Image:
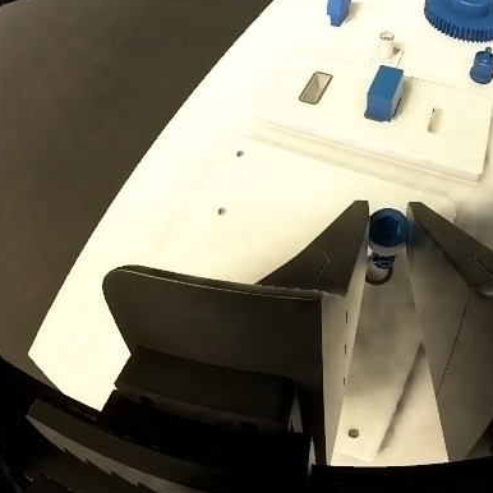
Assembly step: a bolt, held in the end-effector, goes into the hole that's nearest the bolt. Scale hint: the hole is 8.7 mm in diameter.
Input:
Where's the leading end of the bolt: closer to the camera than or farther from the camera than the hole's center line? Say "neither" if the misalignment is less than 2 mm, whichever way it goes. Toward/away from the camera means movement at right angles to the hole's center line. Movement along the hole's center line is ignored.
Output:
neither
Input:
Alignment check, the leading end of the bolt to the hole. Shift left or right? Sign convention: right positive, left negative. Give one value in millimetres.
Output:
-1.9
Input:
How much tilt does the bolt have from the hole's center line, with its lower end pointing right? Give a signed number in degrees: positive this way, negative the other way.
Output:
0
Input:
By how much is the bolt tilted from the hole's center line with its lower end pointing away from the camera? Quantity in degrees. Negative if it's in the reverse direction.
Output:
-1
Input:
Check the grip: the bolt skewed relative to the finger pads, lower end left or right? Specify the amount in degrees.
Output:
Right, 3°
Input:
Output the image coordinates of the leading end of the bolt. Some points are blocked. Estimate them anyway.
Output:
(383, 258)
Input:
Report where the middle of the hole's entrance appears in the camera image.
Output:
(376, 269)
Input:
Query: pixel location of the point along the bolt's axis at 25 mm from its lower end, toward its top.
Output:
(387, 231)
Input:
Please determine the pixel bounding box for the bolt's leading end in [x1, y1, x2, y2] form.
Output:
[371, 247, 395, 268]
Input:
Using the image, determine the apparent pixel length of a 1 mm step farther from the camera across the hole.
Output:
2.5
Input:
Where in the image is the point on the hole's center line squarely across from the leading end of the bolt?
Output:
(377, 261)
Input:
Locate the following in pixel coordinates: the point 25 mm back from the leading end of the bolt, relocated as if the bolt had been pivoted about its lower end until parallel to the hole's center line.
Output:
(387, 232)
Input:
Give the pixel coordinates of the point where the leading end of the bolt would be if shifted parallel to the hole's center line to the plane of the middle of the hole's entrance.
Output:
(382, 266)
